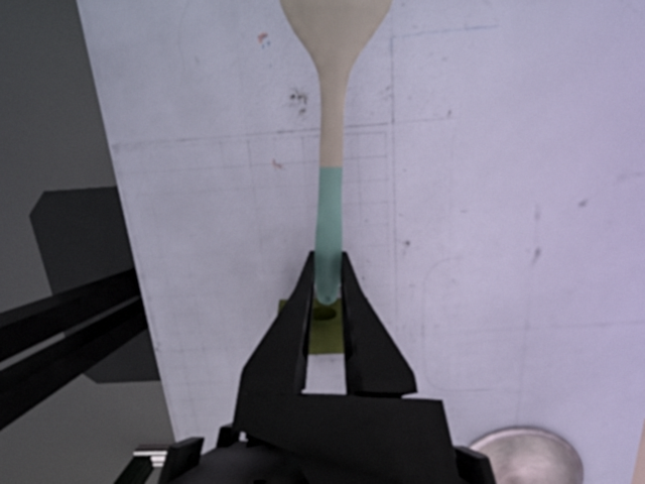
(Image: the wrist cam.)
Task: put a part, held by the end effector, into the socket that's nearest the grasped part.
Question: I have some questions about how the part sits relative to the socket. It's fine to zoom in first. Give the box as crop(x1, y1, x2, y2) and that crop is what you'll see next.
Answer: crop(260, 220, 390, 350)
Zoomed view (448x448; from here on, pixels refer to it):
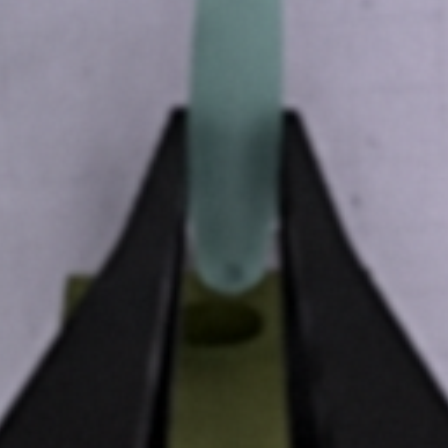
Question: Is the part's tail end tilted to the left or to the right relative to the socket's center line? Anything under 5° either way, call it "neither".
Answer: neither
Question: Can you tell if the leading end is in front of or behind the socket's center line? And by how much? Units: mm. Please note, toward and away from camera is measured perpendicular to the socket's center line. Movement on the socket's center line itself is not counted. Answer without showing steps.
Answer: 4.5 mm behind
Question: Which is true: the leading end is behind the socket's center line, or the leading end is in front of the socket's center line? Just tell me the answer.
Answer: Behind
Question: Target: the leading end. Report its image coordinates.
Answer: [230, 288]
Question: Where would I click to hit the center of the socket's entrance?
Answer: [214, 323]
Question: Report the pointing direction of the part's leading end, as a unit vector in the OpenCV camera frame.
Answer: [-0.01, 0.79, 0.61]
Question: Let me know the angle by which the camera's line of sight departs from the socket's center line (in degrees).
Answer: 35.5
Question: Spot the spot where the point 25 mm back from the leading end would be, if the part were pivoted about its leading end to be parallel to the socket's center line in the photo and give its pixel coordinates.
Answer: [233, 210]
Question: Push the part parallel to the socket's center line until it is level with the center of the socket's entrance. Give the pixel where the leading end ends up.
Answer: [229, 306]
